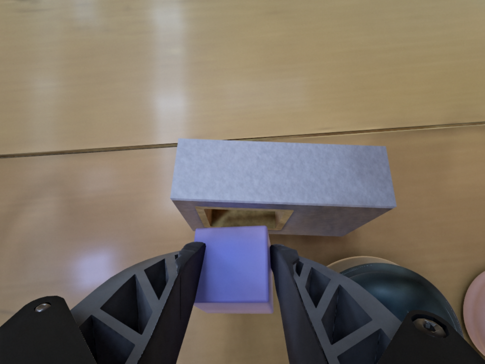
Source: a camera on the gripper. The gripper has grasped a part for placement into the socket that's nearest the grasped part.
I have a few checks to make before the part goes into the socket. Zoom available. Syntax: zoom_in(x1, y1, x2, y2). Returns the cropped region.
zoom_in(130, 160, 320, 350)
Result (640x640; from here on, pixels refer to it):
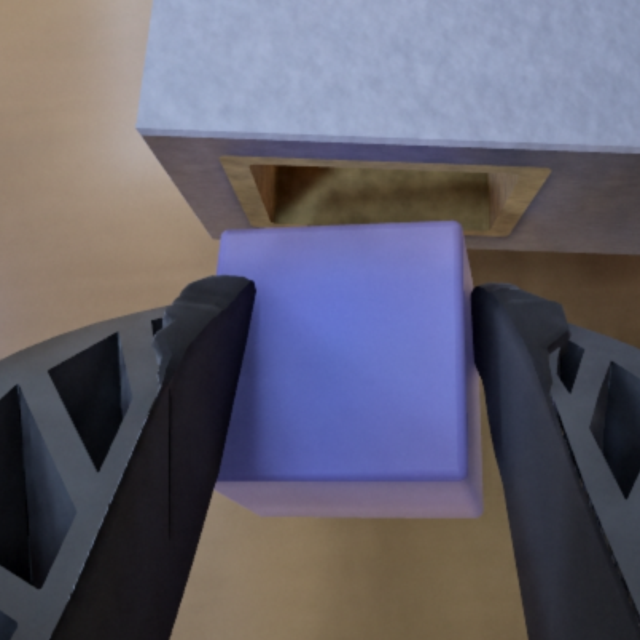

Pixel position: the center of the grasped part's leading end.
[358, 265]

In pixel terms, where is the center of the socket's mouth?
[382, 201]

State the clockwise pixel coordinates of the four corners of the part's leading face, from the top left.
[219, 227], [461, 217], [476, 298], [275, 303]

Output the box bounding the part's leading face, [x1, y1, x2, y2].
[219, 217, 476, 303]

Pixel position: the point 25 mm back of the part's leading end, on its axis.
[350, 467]

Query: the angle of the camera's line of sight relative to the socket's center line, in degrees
76°

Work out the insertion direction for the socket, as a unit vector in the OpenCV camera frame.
[0.03, -0.93, 0.37]

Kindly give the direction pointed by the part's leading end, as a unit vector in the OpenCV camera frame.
[0.02, -0.84, 0.54]

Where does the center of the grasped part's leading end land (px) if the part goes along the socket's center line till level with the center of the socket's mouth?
[360, 210]

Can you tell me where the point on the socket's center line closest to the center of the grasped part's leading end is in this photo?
[380, 258]

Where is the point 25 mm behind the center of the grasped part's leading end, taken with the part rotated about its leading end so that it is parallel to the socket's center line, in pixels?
[349, 470]

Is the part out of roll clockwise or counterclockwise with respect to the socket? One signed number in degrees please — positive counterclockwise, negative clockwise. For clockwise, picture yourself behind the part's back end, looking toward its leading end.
10

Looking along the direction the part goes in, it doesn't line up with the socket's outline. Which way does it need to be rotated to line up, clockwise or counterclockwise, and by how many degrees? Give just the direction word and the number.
clockwise 10

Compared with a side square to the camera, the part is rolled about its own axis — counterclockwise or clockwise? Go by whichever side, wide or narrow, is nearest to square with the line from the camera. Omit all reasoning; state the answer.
counterclockwise

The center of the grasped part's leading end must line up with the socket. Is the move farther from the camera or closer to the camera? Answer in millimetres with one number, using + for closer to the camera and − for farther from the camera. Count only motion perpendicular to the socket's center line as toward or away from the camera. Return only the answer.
5

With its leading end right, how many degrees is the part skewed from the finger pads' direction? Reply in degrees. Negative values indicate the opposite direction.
0

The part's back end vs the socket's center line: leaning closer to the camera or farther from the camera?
closer

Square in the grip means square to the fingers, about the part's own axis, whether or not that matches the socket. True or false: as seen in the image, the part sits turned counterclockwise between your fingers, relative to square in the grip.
True

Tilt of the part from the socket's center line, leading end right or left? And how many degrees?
0°

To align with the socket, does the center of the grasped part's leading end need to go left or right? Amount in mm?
right, 3 mm
